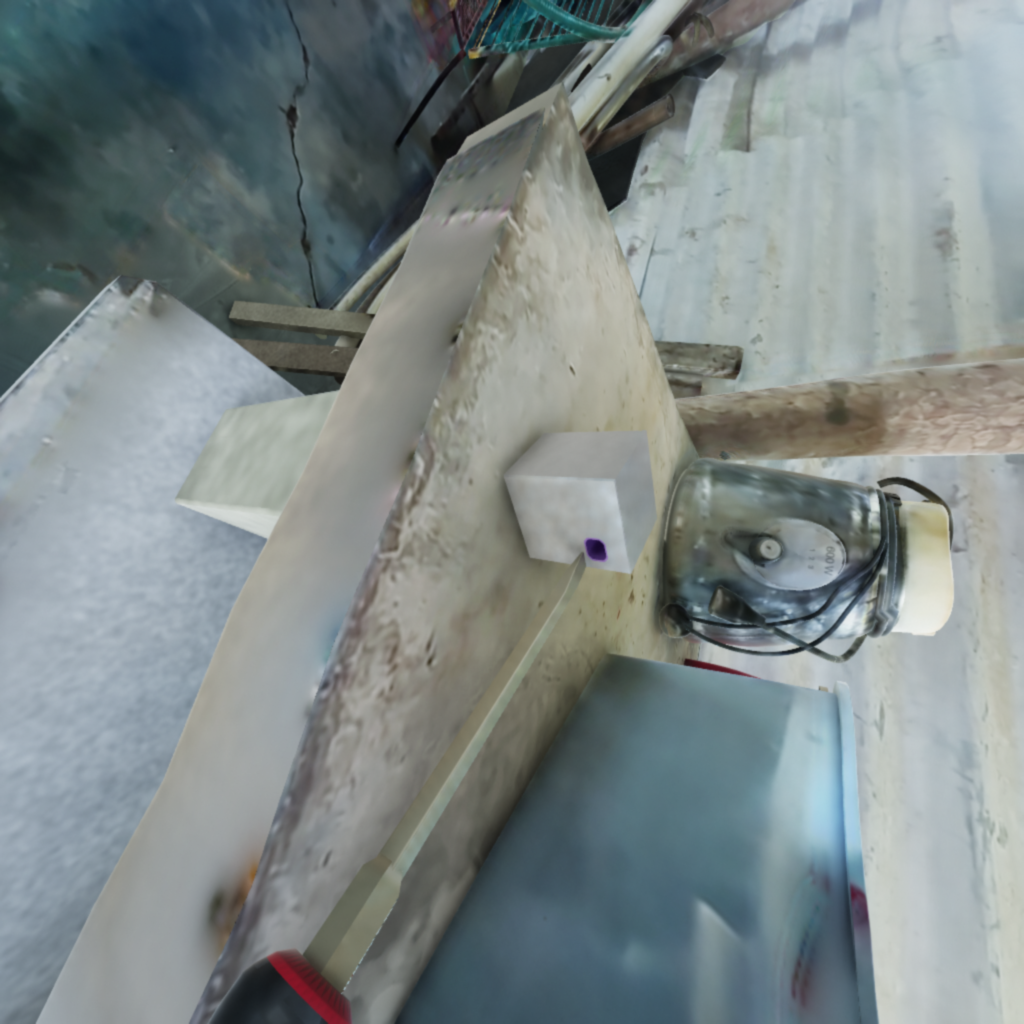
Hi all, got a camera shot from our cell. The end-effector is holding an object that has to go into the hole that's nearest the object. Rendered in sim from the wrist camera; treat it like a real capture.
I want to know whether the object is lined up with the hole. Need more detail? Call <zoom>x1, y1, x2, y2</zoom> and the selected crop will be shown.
<zoom>520, 510, 620, 610</zoom>
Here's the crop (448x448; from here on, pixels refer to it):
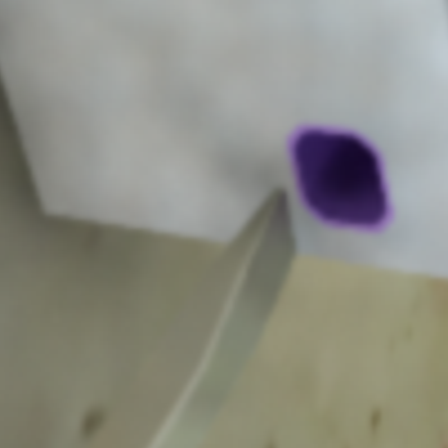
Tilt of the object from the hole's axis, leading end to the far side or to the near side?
Far side
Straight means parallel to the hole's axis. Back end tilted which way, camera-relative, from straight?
Toward the camera.
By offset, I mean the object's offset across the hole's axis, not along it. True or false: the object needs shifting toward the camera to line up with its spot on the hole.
True
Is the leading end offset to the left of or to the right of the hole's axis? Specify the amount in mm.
Left, 2.2 mm
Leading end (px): (286,220)
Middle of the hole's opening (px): (340,178)
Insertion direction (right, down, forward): [0.49, -0.57, 0.65]
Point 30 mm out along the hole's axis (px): (205,409)
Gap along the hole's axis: 1.6 mm
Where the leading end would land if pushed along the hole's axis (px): (293,209)
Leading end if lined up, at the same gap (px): (333,190)
